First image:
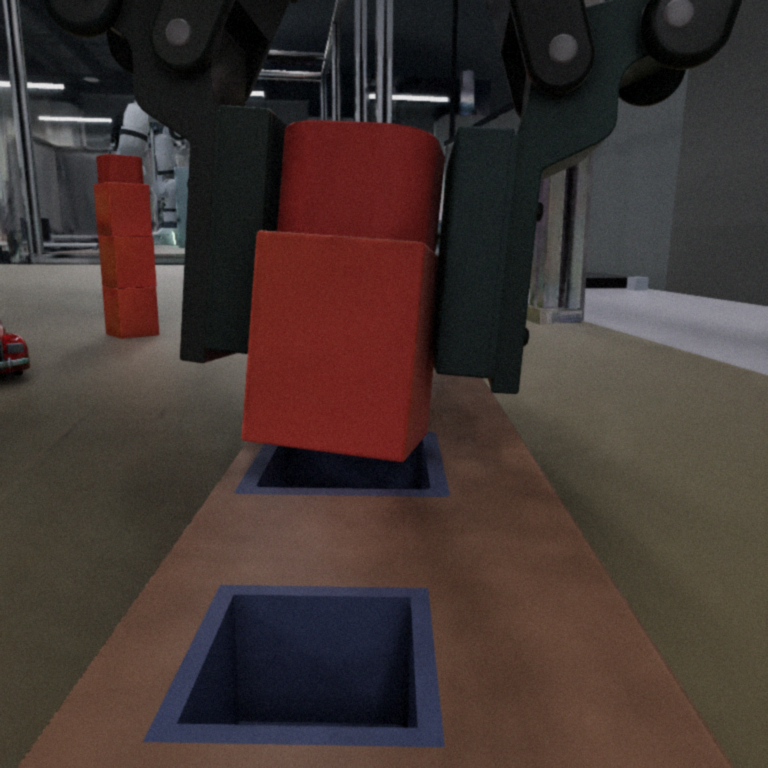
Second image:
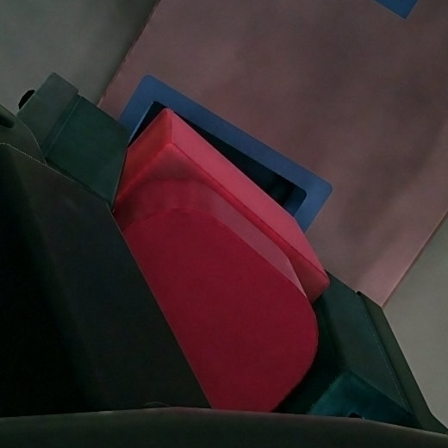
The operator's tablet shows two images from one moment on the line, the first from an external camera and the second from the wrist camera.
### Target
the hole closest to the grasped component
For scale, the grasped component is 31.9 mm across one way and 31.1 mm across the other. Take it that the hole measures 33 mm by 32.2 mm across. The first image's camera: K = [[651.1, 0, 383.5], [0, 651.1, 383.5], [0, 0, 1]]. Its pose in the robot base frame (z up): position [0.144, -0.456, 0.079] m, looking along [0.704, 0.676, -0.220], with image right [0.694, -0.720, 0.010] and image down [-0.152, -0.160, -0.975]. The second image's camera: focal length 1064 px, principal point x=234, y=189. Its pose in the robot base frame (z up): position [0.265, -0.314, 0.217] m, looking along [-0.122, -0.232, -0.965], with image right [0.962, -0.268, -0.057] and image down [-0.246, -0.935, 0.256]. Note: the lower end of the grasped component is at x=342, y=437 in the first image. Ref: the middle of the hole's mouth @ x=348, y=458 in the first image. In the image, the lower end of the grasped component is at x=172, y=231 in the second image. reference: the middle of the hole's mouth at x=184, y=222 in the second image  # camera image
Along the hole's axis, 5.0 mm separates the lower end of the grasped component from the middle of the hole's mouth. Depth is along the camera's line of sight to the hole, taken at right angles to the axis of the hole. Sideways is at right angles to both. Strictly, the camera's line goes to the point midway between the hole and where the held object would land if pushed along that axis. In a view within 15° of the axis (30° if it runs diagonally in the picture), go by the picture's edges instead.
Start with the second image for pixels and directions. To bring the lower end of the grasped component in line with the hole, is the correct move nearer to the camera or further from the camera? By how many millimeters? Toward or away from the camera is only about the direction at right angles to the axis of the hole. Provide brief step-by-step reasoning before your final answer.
The second image: leading end at x=172, y=231, hole at x=184, y=222
The first image: leading end at x=342, y=437, hole at x=348, y=458
Let g be the gap along the axis, d the offset away from the second image's camera, and s the offset to the right in the second image
s ≈ -1.4 mm
In the second image it looks 2.2 mm out along the axis: 0.3 g + 0.95 d + 0.01 s = 2.2
In the first image it looks 4.4 mm out along the axis: 0.94 g - 0.33 d + 0.04 s = 4.4
Solving: g = 5.0 mm, d = 0.8 mm
Answer: Nearer, 0.8 mm
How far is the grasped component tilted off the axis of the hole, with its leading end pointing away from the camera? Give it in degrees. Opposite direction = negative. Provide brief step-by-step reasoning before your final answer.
Leading end at x=172, y=231
50 mm back along its center line: x=179, y=321
If it were straight, that would be at x=129, y=343
The difference has a component of 36.3 px nearer to the camera
At about 7.11 px/mm, that's 36.3 / 7.11 = 5.1 mm
Its rear end leans asin(5.1 / 50) = 6° that way, so its leading end points further from the camera
Answer: 6
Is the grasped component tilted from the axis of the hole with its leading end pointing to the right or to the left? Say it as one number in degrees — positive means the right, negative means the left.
-6
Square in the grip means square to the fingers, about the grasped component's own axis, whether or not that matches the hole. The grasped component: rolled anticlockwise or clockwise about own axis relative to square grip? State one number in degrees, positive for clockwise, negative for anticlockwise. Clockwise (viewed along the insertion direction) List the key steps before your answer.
Across its leading end, its midline runs from x=113, y=297 to x=233, y=164
Square in the fingers, that would run from x=119, y=301 to x=226, y=159
So it's rolled about 5° clockwise
Answer: 5
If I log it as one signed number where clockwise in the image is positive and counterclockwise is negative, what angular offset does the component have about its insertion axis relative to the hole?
11°
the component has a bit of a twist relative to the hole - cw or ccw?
cw
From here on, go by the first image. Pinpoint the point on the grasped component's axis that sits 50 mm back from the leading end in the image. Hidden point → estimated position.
x=364, y=188
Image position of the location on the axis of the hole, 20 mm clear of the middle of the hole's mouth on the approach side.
x=348, y=364
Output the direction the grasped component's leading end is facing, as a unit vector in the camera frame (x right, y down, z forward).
[-0.09, 0.99, 0.10]
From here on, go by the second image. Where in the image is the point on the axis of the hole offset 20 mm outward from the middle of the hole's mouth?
x=171, y=257
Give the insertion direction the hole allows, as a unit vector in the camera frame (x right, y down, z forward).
[0.06, -0.26, 0.96]
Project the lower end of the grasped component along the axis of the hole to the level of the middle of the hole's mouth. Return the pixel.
x=175, y=223
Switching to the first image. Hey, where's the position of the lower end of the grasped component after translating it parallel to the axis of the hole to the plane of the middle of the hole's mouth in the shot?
x=342, y=460
